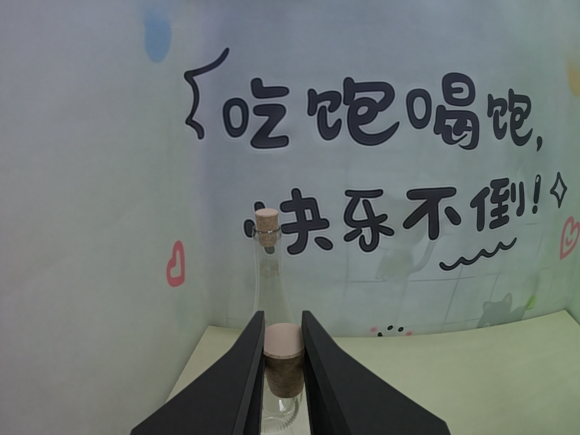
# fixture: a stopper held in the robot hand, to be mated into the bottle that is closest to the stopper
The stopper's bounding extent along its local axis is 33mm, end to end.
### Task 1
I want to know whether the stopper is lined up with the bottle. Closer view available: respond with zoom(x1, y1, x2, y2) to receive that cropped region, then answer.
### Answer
zoom(220, 295, 360, 435)
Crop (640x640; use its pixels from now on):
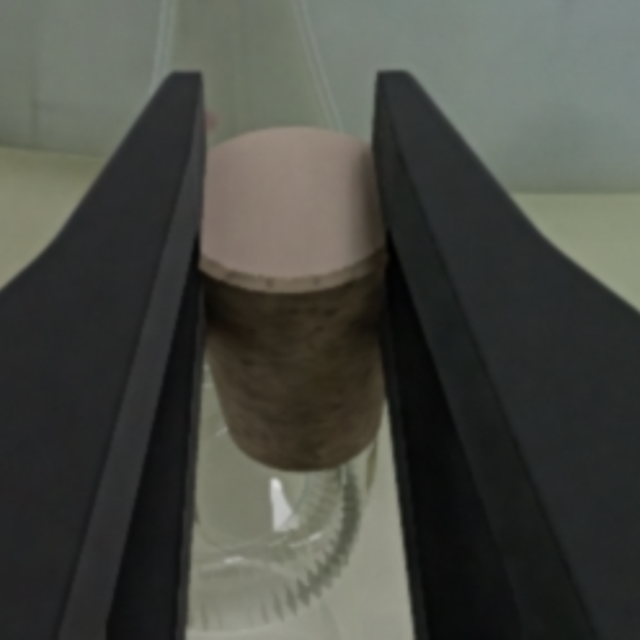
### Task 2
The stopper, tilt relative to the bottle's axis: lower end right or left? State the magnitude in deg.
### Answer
0°
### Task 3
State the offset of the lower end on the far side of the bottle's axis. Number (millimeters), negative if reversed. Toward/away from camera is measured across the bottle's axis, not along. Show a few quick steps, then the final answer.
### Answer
Lower end at (304, 417), bottle at (209, 460)
Gap along the axis ≈ 1.4 mm
Pushed straight in, it lands at (304, 423)
Its miss has a component of 28.6 px away from the camera
Scale that way ≈ 7.44 px/mm
Offset = 28.6 / 7.44 = 3.8 mm
=> 3.8
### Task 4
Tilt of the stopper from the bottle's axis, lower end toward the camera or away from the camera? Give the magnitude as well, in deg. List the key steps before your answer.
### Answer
Lower end at (304, 417)
30 mm back along its center line: (291, 224)
If it were straight, that would be at (295, 240)
The difference has a component of 17.7 px away from the camera
At about 7.86 px/mm, that's 17.7 / 7.86 = 2.3 mm
Its back end leans asin(2.3 / 30) = 4° that way, so its lower end points toward the camera
=> 4° toward
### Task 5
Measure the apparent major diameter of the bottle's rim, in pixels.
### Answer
209
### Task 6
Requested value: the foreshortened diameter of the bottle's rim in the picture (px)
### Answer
165
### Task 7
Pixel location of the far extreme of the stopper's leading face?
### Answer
(296, 360)
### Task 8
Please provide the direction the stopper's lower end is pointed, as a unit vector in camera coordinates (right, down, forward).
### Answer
[0.03, 0.96, 0.26]
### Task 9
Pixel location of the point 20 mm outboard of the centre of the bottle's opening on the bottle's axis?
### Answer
(192, 354)
